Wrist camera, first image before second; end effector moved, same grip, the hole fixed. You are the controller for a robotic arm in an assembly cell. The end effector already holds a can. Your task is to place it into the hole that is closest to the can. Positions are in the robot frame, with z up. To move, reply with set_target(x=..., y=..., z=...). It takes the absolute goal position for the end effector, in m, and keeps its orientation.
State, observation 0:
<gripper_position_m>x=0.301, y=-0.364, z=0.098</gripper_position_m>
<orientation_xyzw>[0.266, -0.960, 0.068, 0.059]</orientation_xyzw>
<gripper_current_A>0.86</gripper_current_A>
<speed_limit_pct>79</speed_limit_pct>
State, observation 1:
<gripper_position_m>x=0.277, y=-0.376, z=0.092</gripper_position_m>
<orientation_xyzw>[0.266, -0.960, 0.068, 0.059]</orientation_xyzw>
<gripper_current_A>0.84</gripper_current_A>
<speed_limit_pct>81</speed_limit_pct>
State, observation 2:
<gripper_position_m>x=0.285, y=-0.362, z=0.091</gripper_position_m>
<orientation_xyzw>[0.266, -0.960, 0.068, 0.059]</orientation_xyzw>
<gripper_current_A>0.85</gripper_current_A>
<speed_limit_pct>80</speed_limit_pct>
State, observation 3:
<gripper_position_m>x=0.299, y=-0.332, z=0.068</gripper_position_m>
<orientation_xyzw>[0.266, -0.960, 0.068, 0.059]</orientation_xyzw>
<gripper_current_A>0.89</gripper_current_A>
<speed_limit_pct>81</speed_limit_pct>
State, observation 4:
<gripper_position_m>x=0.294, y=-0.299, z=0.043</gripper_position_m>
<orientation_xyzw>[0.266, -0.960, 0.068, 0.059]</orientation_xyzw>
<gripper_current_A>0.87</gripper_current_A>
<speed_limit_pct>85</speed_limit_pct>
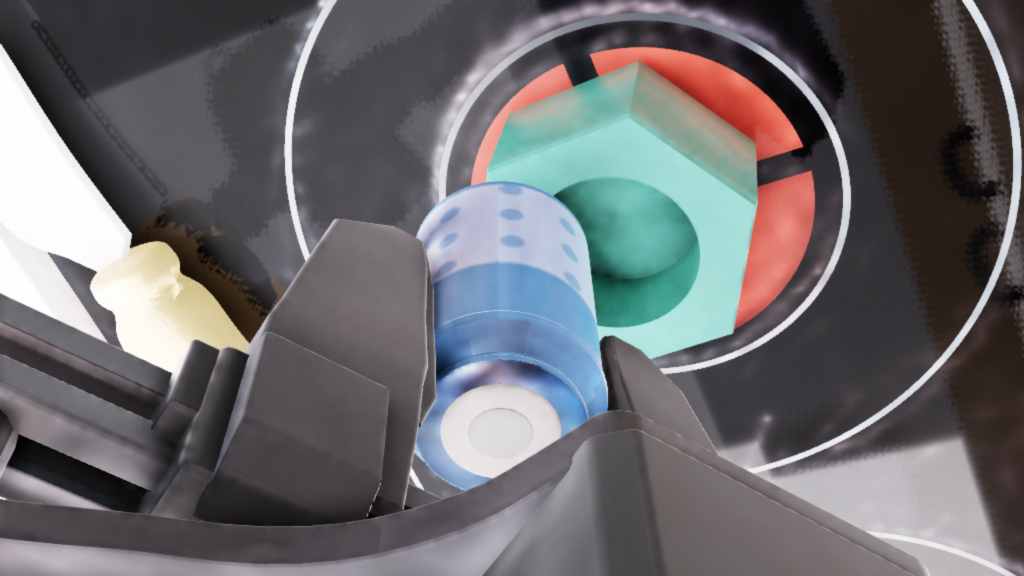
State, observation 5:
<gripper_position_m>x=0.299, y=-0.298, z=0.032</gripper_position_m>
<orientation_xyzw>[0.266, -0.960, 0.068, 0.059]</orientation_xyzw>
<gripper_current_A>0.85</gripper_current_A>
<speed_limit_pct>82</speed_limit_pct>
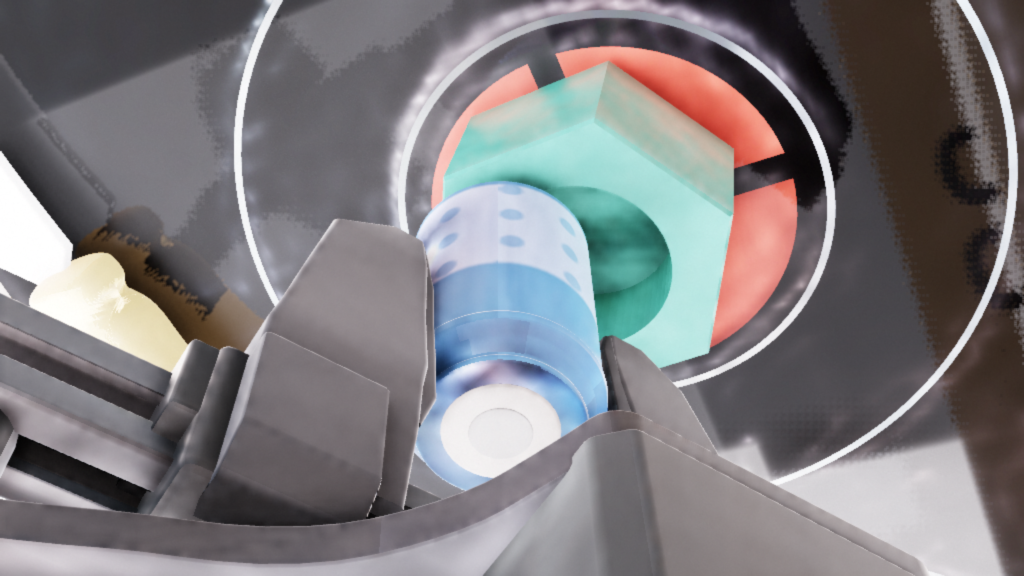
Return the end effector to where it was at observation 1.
set_target(x=0.277, y=-0.376, z=0.092)
